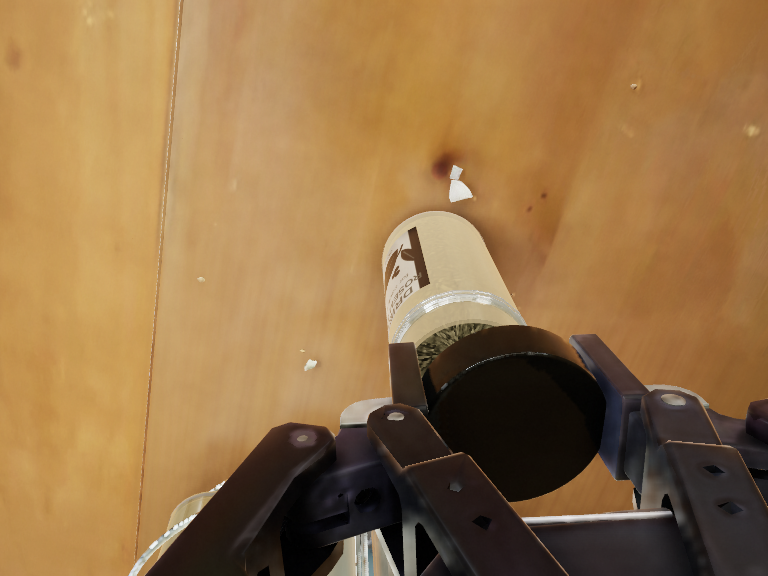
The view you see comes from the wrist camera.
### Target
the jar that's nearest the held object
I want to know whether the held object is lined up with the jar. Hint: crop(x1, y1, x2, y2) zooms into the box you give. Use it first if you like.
crop(350, 230, 690, 570)
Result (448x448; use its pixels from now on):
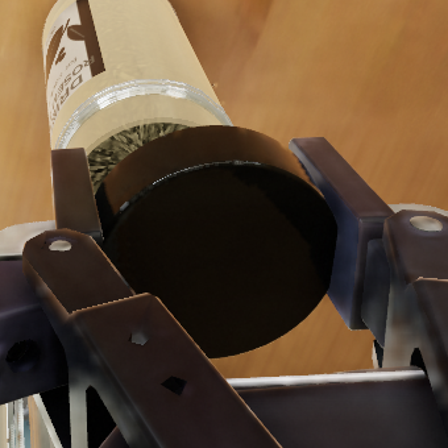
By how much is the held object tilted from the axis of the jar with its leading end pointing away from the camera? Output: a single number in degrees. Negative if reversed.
-1
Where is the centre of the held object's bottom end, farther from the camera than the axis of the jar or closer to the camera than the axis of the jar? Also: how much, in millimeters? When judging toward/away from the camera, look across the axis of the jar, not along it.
4 mm closer
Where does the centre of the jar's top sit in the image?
(155, 198)
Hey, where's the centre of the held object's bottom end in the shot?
(201, 225)
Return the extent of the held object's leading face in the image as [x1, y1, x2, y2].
[85, 124, 317, 315]
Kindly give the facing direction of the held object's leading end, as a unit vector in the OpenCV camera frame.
[-0.06, -0.44, 0.89]
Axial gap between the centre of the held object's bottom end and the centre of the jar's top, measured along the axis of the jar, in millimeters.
18 mm
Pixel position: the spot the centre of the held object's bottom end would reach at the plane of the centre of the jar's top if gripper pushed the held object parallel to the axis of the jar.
(183, 174)
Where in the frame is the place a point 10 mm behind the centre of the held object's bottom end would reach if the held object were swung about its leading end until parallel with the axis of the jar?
(213, 259)
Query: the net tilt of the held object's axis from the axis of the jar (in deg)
1
